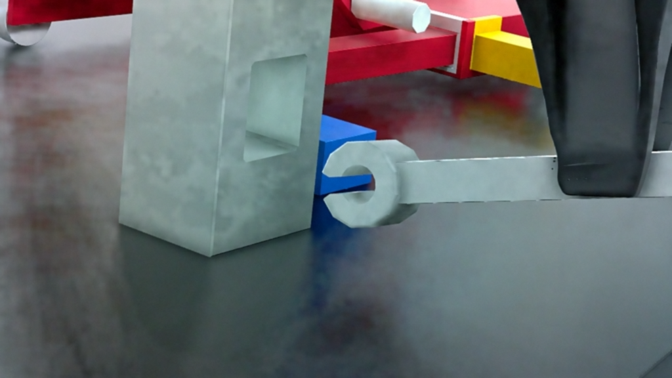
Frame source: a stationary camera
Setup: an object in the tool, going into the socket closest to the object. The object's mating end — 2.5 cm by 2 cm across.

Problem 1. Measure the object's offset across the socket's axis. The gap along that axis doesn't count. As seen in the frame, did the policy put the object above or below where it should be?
Below
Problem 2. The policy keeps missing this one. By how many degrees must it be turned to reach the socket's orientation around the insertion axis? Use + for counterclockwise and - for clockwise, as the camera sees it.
8°
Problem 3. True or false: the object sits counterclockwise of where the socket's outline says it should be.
False.
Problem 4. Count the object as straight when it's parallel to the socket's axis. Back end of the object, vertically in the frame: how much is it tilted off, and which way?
17°, up
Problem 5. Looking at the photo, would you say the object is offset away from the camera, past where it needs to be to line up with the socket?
Yes
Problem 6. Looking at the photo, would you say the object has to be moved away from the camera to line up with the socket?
No
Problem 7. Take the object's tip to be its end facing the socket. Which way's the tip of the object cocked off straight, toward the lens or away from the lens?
Toward
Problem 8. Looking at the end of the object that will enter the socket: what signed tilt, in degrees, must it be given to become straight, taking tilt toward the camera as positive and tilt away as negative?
-5°
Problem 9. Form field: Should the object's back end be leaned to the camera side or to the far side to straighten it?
The back end should be leaned 5° to the camera side.
